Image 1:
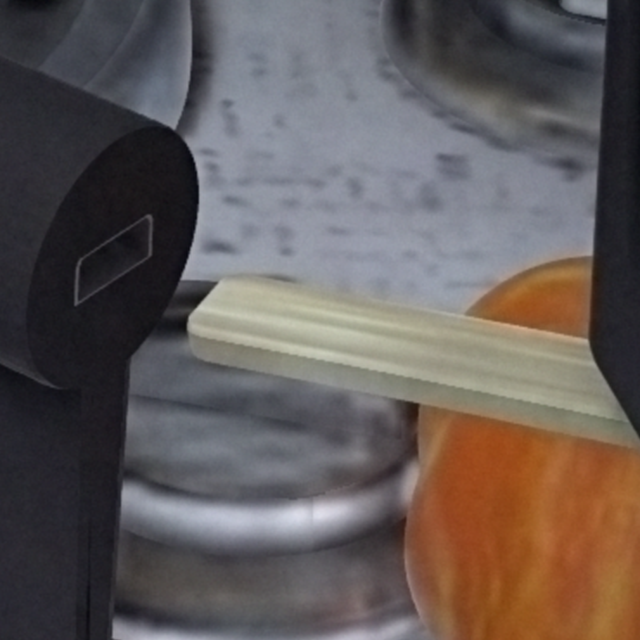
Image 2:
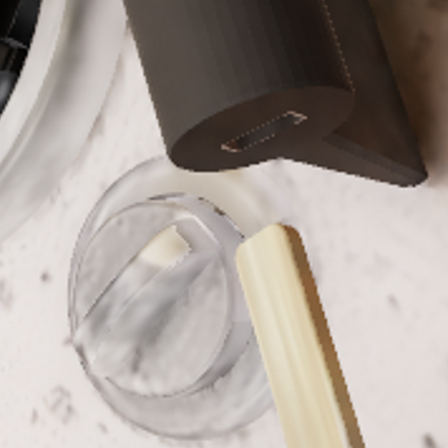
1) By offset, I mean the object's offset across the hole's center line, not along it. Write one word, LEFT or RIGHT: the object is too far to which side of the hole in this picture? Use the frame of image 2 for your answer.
LEFT
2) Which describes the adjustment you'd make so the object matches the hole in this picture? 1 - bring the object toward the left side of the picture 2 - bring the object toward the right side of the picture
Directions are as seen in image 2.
2
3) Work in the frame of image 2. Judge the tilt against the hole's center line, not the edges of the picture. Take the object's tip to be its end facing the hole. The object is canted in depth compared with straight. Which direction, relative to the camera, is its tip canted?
Away from the camera
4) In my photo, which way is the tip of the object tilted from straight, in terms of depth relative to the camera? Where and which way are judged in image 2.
Away from the camera
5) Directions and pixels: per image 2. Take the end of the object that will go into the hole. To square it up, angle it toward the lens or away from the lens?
Toward the lens
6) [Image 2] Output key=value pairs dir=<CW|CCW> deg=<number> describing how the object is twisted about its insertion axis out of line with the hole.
dir=CCW deg=10
